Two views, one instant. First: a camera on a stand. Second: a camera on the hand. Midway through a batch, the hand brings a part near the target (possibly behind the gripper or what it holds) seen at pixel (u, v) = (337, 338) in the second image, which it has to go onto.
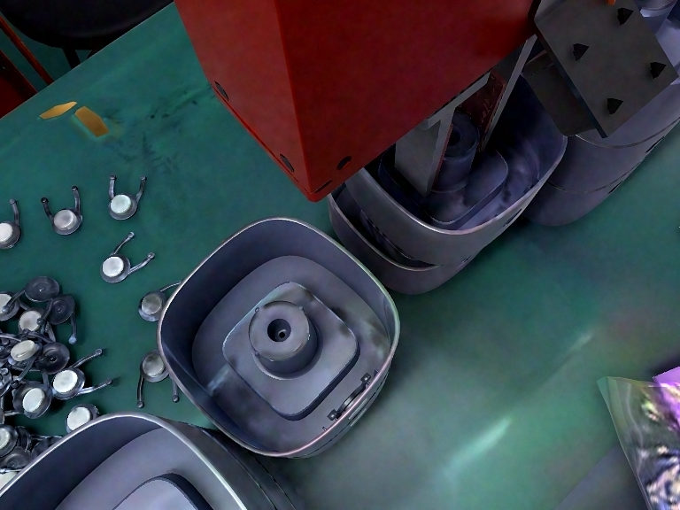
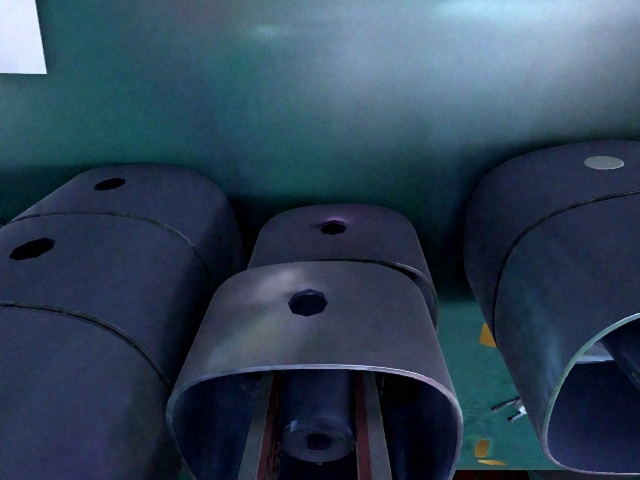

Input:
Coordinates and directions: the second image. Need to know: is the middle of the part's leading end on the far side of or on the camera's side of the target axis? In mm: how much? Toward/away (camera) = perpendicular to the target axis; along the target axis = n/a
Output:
5.6 mm to the camera's side
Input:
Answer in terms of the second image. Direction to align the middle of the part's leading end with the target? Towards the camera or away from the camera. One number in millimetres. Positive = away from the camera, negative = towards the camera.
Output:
5.6
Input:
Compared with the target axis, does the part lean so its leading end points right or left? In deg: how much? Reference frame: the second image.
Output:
1° left
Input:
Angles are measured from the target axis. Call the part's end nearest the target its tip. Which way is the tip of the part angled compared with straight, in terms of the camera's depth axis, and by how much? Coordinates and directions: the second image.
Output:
Away from the camera, 2°
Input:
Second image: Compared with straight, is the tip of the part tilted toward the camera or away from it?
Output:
The tip is tilted 2° away from the camera.
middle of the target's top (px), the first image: (417, 182)
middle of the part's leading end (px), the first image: (438, 174)
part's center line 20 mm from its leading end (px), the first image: (444, 154)
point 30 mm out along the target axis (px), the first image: (424, 151)
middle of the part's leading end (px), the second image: (320, 345)
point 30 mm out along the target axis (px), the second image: (337, 406)
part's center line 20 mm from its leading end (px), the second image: (318, 390)
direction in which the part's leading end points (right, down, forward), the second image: [0.03, -0.53, 0.84]
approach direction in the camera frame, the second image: [0.04, -0.56, 0.83]
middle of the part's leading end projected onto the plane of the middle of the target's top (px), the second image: (321, 328)
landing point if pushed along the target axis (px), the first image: (436, 182)
